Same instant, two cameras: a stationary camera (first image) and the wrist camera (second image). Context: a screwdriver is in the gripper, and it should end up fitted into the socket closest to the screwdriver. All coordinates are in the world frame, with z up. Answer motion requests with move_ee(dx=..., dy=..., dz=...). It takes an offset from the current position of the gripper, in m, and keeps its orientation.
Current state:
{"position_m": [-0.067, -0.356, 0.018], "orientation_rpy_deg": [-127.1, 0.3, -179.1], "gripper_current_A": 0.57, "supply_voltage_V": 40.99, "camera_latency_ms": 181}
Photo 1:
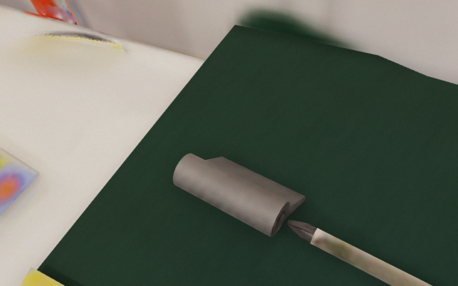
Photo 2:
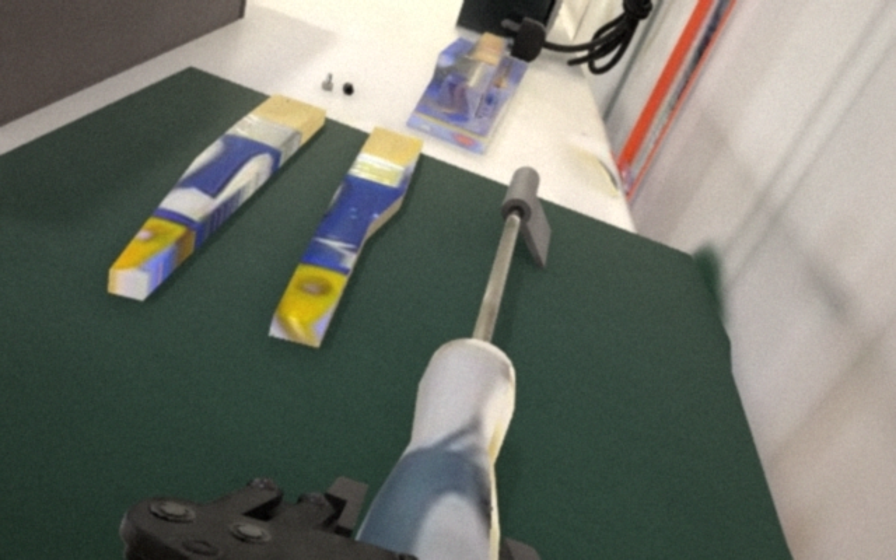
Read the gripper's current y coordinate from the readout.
-0.356 m
